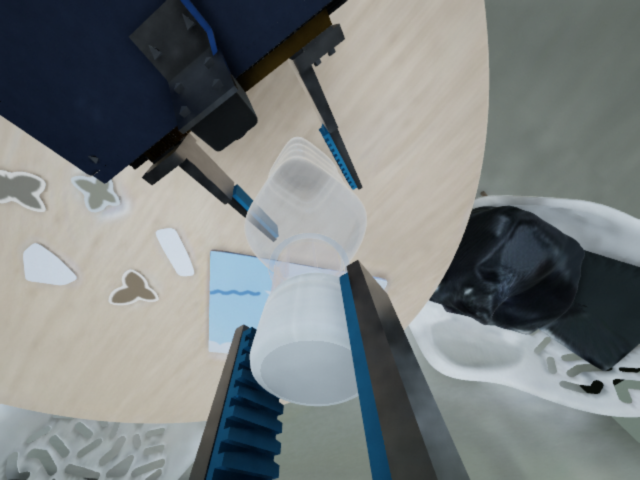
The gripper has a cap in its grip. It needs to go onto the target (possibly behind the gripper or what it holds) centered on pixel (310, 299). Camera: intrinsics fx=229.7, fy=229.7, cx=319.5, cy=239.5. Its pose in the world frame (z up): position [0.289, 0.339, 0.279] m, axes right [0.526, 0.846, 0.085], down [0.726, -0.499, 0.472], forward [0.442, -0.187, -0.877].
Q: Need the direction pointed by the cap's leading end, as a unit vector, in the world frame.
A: [0.05, 0.10, -0.99]

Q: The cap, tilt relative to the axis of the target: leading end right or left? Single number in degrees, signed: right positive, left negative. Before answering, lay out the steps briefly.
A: Leading end at (317, 309)
20 mm back along its center line: (314, 368)
If it were straight, that would be at (323, 368)
The difference has a component of 9.0 px left
At about 4.01 px/mm, that's 9.0 / 4.01 = 2.2 mm
Its tail end leans asin(2.2 / 20) = 6° that way, so its leading end points right
=> 6

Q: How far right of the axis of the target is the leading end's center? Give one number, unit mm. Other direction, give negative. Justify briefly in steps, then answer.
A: Leading end at (317, 309), target at (310, 299)
Gap along the axis ≈ 5.0 mm
Pushed straight on, it lands at (316, 298)
Its miss has a component of 5.2 px right
Scale that way ≈ 2.9 px/mm
Offset = 5.2 / 2.9 = 1.8 mm
=> 1.8
